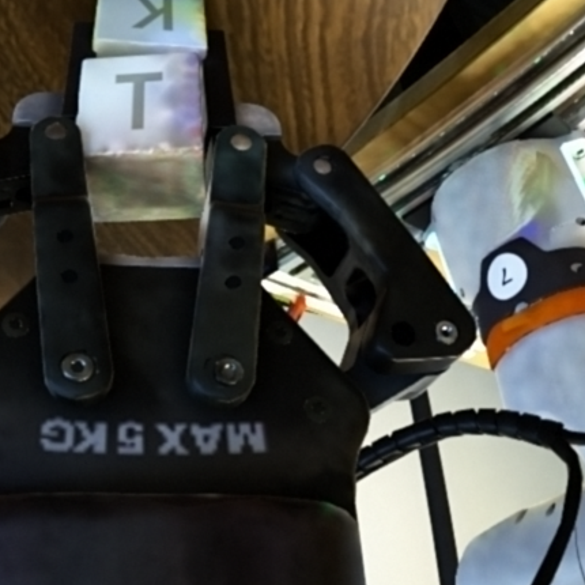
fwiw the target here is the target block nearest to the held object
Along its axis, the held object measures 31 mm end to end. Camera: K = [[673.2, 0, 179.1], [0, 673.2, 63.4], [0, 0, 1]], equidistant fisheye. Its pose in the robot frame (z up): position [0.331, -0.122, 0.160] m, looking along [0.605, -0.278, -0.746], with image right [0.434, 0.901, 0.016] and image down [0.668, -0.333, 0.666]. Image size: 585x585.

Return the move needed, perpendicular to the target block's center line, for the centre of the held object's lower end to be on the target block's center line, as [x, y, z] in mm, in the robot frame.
[0.1, -0.1, 0.0]
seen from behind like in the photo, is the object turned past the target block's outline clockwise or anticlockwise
anticlockwise
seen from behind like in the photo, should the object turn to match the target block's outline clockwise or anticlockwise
clockwise
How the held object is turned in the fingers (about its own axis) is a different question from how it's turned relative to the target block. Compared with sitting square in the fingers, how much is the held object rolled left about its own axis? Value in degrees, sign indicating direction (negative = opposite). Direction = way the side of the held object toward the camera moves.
10
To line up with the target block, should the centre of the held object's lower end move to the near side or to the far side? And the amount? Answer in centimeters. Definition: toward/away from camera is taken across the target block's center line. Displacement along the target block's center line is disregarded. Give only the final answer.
Far side, 0.02 cm
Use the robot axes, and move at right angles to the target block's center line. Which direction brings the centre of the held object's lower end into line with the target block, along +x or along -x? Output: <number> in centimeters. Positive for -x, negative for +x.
-0.01
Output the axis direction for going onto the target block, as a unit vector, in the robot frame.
[0.00, 0.00, -1.00]
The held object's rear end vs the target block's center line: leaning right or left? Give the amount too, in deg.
0°
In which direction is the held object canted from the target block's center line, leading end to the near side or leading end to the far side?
Near side
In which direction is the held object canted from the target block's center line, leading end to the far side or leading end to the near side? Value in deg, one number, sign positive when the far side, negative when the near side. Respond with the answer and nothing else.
-4
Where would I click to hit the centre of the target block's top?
(145, 85)
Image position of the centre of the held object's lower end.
(145, 92)
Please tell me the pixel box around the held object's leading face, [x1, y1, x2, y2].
[81, 50, 203, 130]
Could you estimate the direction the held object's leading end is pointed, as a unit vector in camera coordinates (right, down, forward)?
[-0.01, -0.72, 0.70]
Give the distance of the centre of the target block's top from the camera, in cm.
18.1 cm
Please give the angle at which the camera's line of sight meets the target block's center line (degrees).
44°
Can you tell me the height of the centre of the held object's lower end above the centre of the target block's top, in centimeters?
0.30 cm
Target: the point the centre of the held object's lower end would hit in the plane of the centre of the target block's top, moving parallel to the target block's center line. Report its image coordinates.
(146, 85)
